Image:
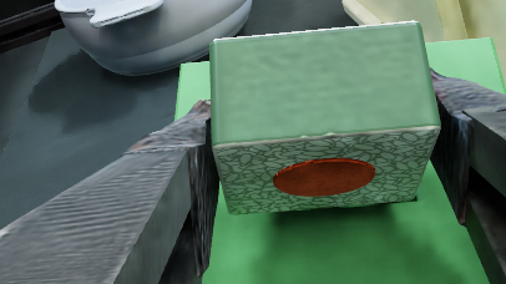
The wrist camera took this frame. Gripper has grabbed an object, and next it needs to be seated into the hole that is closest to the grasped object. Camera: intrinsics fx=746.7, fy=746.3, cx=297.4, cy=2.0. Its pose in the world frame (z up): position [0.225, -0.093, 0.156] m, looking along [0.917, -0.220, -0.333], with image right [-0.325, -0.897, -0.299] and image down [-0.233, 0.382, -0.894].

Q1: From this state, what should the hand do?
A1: Swing the object's tail end 4° to the left and 12° further from the camera, pivoting on its leading end. Turn it 3° clockwise, as seen from its tail end. Move the object 0.27 cm to the right and 0.44 cm further from the camera. Then push it straight in.

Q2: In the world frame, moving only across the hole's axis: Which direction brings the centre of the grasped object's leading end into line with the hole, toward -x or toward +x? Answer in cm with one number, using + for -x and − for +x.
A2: -0.29

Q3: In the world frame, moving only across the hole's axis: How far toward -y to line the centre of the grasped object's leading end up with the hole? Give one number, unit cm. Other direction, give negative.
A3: +0.40

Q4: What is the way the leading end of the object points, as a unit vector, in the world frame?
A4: [0.65, -0.01, -0.76]

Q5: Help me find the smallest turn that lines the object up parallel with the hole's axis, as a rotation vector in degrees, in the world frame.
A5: [0, 12, 0]
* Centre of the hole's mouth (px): (330, 160)
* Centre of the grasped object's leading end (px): (316, 157)
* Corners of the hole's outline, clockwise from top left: (244, 123), (411, 110), (425, 201), (241, 214)
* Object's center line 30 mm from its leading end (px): (317, 97)
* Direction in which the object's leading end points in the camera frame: [0.02, 0.52, 0.85]
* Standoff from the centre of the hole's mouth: 0.93 cm
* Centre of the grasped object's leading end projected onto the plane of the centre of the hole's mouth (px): (320, 180)
